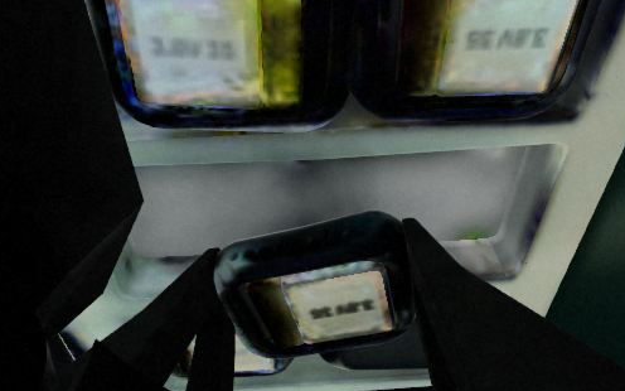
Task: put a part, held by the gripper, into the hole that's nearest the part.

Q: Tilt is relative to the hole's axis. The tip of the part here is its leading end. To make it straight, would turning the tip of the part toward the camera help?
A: Yes
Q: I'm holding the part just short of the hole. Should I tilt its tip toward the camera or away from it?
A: Toward the camera.
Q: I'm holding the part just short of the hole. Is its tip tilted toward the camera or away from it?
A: Away from the camera.
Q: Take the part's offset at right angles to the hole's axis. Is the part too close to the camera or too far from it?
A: Too far
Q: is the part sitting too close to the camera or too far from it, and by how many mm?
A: too far from the camera, 8 mm
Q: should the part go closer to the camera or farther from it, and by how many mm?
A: closer to the camera, 8 mm
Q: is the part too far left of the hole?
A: yes
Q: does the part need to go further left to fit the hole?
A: no
